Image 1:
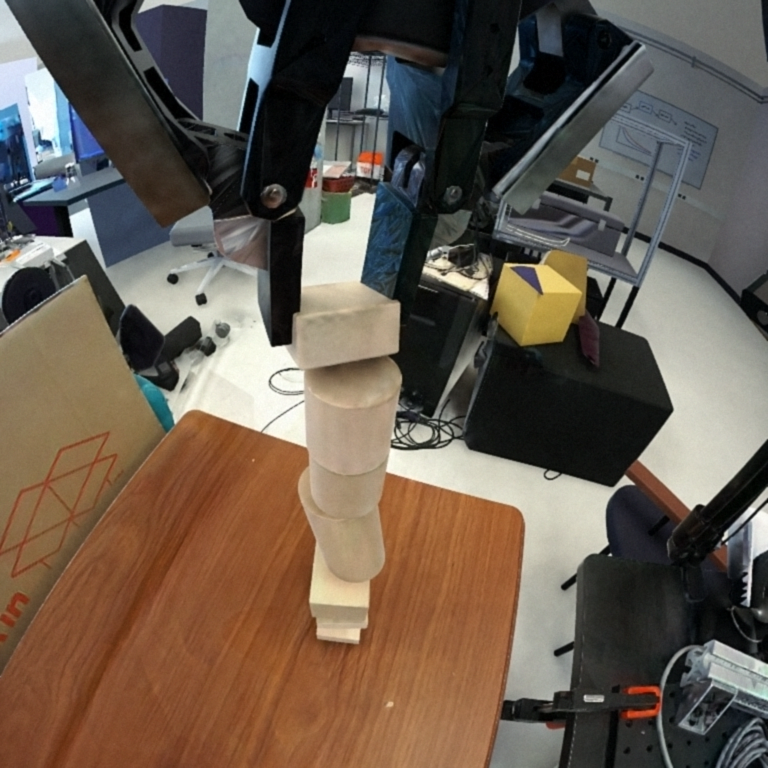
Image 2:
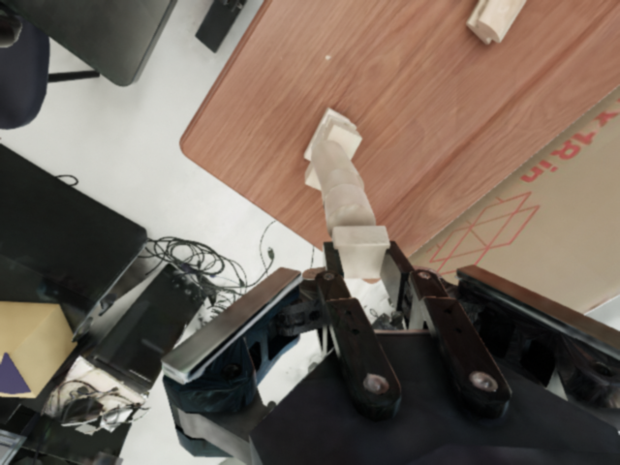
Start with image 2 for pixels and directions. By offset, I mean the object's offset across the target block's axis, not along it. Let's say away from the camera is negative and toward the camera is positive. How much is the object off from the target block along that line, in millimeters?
-9 mm
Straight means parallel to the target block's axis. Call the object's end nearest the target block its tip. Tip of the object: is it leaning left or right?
Right.
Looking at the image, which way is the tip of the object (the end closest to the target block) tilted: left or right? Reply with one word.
right
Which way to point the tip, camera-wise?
Away from the camera.
